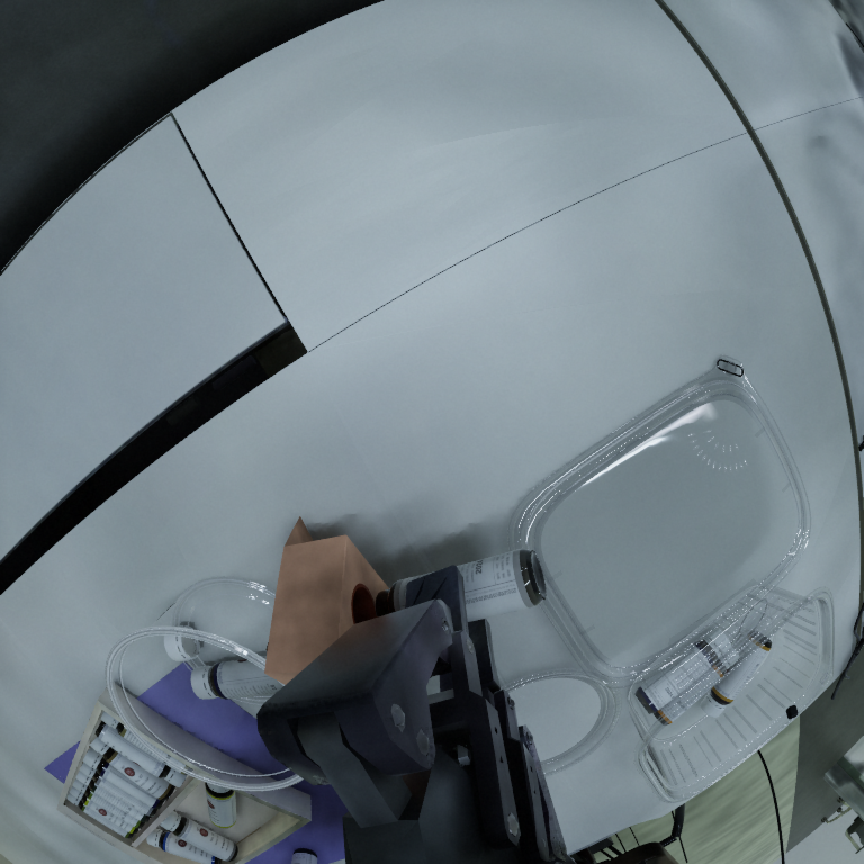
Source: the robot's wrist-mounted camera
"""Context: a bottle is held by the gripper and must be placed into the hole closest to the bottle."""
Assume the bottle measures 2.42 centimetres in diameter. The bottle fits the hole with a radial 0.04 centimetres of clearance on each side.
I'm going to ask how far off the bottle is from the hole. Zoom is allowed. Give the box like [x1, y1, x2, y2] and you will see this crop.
[340, 500, 680, 840]
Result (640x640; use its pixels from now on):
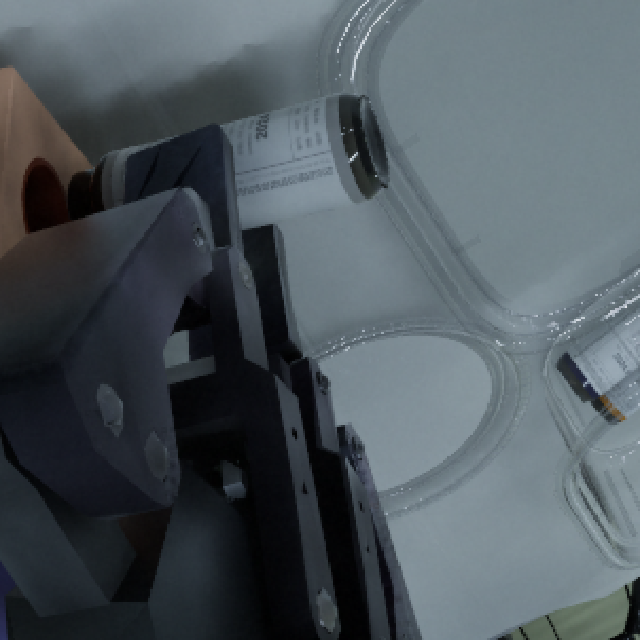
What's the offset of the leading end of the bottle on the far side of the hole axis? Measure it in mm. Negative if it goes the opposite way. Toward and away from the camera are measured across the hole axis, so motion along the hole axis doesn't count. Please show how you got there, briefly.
Leading end at (88, 207), hole at (48, 217)
Gap along the axis ≈ 5.0 mm
Pushed straight in, it lands at (69, 210)
Its miss has a component of 21.1 px away from the camera
Scale that way ≈ 1.58 px/mm
Offset = 21.1 / 1.58 = 13.4 mm
Final answer: +13.4
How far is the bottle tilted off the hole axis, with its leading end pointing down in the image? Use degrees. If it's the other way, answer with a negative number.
+2
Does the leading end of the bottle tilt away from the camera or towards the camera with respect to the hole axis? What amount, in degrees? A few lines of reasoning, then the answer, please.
If it were straight, the bottle would be seen about 71° from end-on
It's seen about 60° from end-on
Its rear end leans 71 - 60 = 11° towards the camera, so its leading end points away from the camera
Final answer: 11° away
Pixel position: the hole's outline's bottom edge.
(58, 271)
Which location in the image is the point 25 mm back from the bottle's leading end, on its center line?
(182, 188)
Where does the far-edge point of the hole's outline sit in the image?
(68, 214)
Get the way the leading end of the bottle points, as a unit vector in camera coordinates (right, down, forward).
[-0.89, 0.34, 0.31]
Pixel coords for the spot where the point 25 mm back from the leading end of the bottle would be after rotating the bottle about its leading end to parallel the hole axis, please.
(189, 190)
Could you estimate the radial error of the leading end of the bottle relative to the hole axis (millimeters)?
13.4
